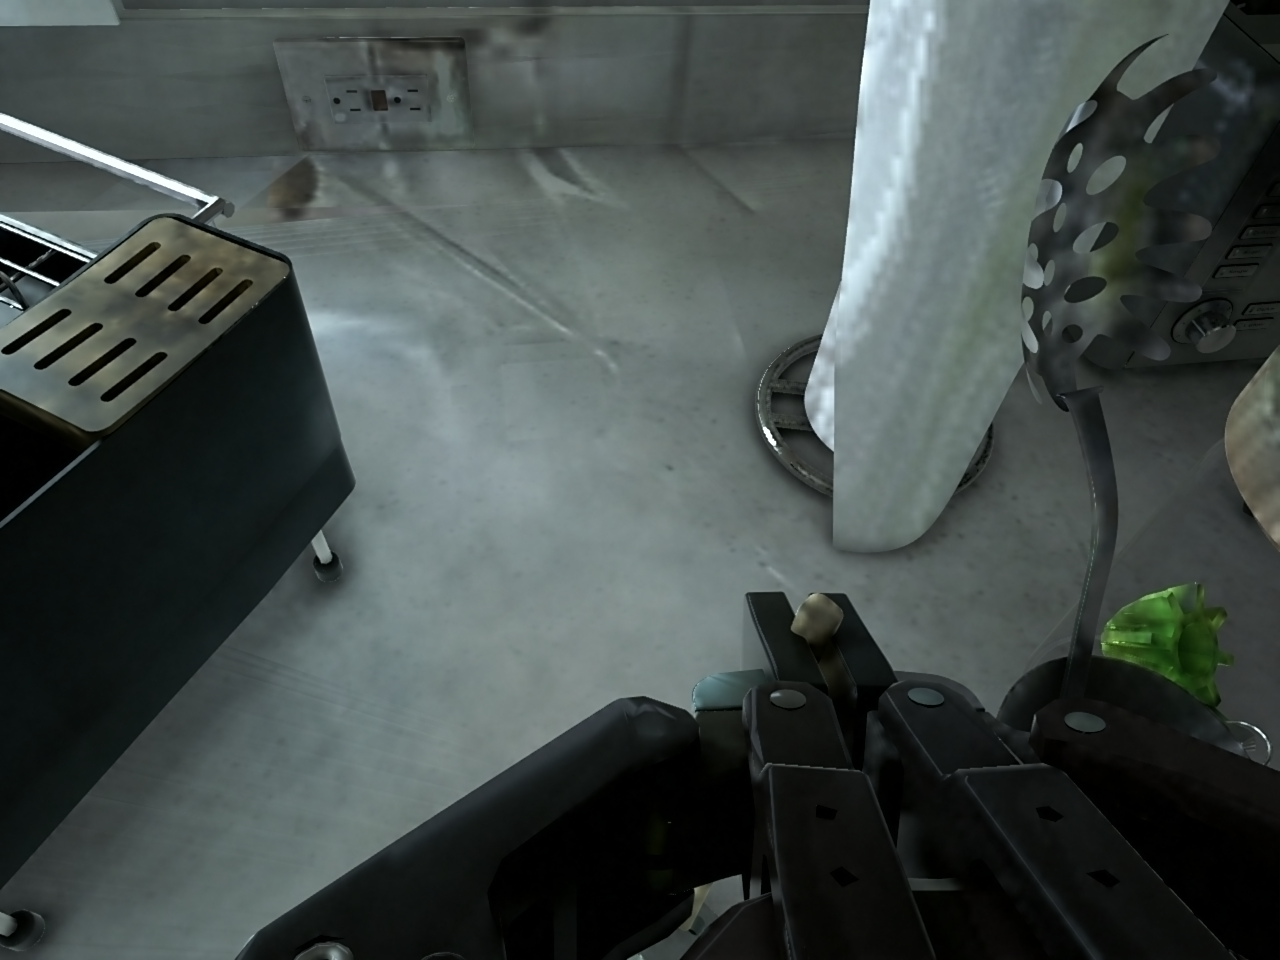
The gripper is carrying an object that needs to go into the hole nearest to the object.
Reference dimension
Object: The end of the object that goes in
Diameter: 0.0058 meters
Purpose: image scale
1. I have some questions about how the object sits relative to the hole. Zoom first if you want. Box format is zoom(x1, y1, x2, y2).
zoom(620, 860, 720, 960)
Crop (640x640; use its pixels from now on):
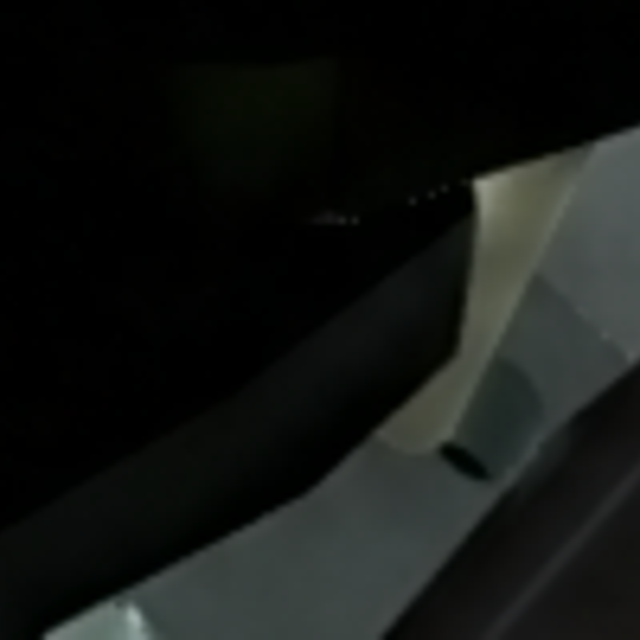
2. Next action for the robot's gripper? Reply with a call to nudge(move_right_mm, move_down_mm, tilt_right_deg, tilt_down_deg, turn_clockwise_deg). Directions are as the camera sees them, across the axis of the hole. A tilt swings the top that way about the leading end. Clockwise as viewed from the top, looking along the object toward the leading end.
nudge(5.1, -0.4, 0, 0, 0)
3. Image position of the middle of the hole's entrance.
[486, 417]
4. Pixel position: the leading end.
[410, 403]
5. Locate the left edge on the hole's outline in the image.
[426, 416]
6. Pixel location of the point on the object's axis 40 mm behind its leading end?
[479, 247]
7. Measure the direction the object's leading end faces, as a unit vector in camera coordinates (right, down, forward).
[-0.05, 0.60, 0.80]
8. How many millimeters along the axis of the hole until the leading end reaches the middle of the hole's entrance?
Unclear from nearly end-on: probably 0 to 15 mm. A side view would settle it.
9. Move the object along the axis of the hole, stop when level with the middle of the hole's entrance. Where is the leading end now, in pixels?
[400, 424]
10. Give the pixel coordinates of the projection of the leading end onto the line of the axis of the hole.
[496, 396]
